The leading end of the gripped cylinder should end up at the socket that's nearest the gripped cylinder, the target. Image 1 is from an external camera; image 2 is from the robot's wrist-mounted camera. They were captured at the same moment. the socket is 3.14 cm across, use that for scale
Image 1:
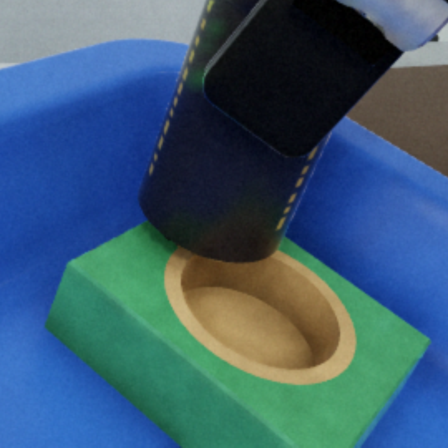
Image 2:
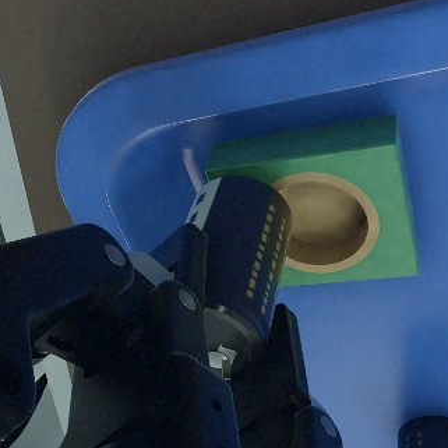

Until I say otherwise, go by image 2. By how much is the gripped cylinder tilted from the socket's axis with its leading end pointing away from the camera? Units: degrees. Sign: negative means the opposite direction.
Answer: -1

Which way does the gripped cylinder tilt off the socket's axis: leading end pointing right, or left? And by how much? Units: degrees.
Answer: right, 1 deg

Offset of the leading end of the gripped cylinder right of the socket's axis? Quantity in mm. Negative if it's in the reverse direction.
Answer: -21.6

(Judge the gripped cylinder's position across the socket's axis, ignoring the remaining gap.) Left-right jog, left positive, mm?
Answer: -21.6 mm
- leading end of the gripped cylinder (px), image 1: (209, 215)
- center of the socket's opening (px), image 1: (261, 303)
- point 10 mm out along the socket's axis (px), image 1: (281, 262)
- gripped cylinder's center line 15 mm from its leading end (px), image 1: (233, 154)
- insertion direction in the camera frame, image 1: [-0.34, 0.84, 0.41]
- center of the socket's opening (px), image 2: (314, 225)
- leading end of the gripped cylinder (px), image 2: (242, 215)
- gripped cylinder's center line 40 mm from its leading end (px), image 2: (212, 311)
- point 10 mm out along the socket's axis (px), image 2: (311, 246)
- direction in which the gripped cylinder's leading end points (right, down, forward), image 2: [0.21, -0.59, 0.78]
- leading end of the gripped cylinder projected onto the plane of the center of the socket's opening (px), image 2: (244, 209)
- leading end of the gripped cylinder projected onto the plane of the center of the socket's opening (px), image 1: (203, 227)
